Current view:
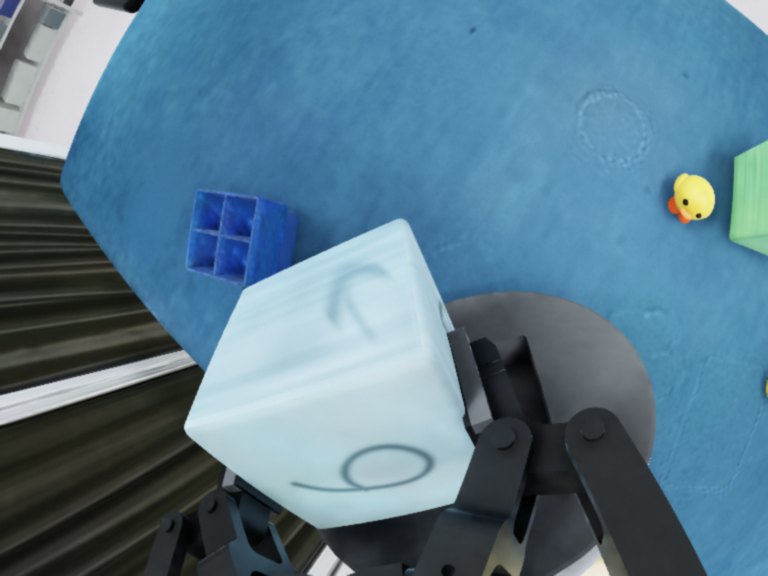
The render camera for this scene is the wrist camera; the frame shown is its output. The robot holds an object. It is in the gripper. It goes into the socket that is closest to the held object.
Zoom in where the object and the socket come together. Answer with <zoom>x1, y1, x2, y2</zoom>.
<zoom>150, 106, 620, 576</zoom>
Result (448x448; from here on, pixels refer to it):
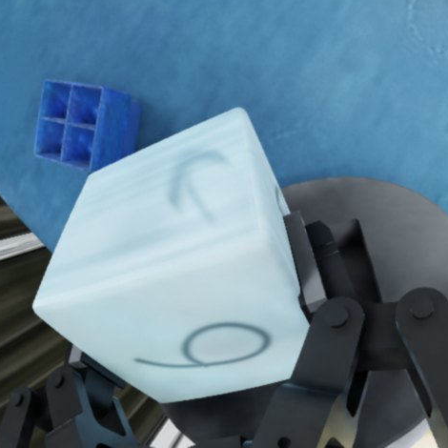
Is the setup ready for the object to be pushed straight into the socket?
Not yet. Roll the object 7° clockwise, as seen from its tail end. Move the object 29 mm to the right and 8 mm away from the viewer. Then push it straight in.
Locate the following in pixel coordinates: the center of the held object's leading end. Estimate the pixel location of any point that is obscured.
(236, 315)
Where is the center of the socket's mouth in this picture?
(298, 290)
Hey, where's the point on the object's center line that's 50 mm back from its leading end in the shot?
(180, 238)
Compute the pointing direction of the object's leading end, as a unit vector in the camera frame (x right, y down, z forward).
[0.40, 0.77, 0.50]
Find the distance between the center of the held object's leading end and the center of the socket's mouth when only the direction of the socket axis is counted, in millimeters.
16 mm
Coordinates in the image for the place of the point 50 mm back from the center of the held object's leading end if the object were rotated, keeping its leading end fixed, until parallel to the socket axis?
(180, 237)
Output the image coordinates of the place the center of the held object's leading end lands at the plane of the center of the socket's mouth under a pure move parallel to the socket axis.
(249, 333)
